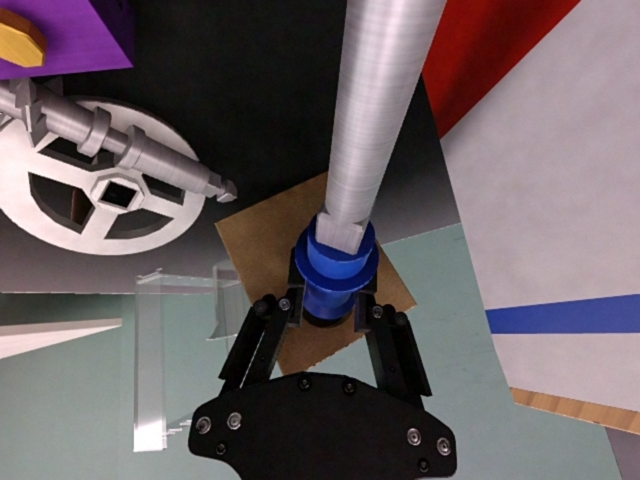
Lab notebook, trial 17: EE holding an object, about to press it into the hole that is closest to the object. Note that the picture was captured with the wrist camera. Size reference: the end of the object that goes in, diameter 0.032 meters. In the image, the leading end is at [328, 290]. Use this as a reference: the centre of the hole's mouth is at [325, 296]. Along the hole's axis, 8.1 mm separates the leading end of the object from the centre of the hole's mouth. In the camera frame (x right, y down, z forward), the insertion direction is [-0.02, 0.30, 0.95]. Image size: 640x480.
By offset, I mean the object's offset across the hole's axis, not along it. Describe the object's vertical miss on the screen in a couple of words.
Too far up
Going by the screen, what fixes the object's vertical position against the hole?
Bring it lower
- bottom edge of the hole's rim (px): [325, 328]
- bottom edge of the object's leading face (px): [329, 319]
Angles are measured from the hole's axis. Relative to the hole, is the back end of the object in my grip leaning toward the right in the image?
Yes
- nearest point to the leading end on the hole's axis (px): [326, 294]
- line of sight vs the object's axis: 20.4 deg
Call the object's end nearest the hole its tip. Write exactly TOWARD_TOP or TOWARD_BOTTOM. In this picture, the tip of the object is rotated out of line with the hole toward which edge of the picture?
TOWARD_BOTTOM
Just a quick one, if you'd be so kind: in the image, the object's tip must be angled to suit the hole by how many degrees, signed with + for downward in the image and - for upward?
-13.5°
